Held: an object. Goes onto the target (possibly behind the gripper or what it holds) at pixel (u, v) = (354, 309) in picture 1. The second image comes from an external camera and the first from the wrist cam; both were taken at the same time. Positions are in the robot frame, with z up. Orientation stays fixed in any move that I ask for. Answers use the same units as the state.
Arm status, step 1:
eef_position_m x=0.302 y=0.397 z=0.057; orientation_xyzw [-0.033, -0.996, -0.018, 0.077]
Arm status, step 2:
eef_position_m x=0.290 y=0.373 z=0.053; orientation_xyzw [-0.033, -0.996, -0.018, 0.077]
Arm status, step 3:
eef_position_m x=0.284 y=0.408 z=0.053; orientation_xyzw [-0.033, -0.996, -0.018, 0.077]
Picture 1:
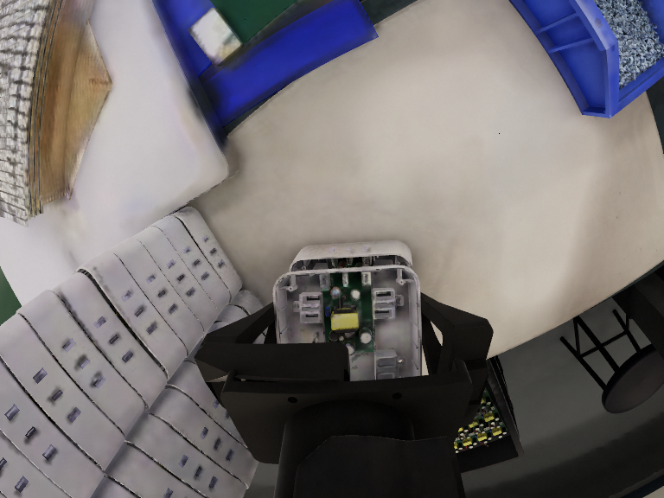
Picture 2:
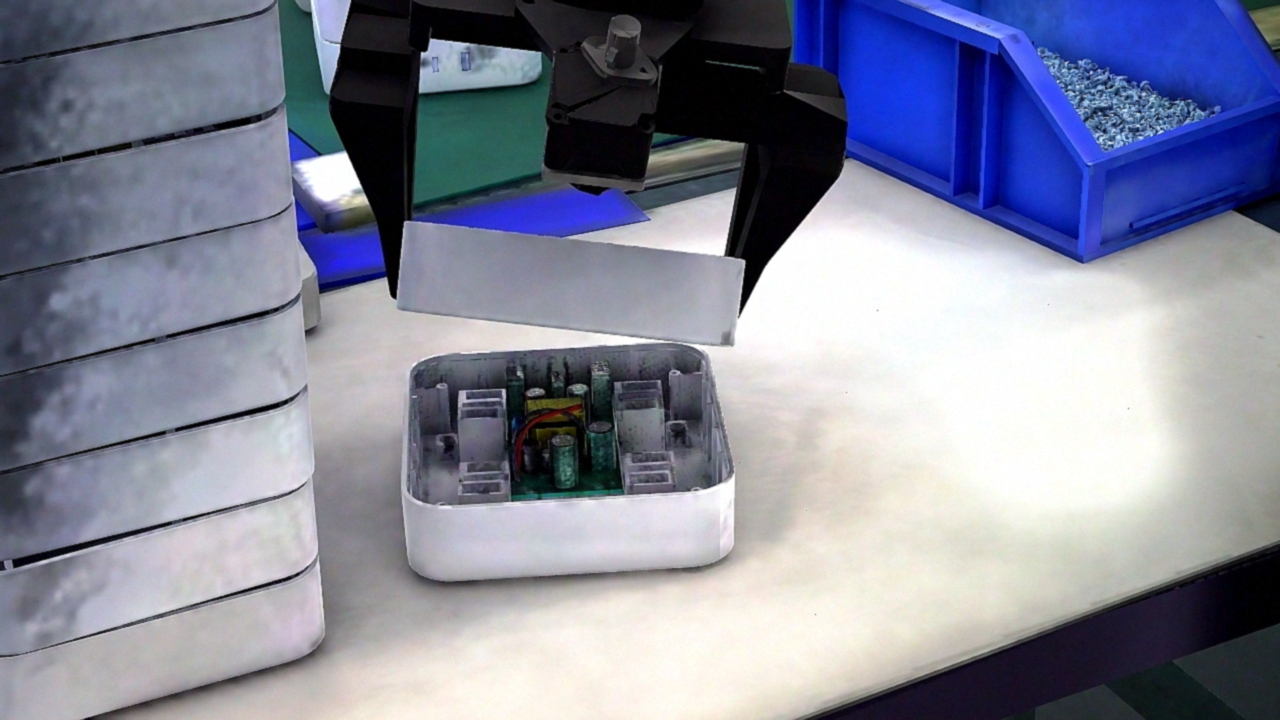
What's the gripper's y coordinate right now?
0.408
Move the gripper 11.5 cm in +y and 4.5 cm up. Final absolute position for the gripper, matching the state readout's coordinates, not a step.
x=0.284 y=0.523 z=0.098
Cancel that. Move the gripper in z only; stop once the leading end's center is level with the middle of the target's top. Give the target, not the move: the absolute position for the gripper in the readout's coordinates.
x=0.284 y=0.408 z=0.023
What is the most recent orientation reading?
[-0.033, -0.996, -0.018, 0.077]
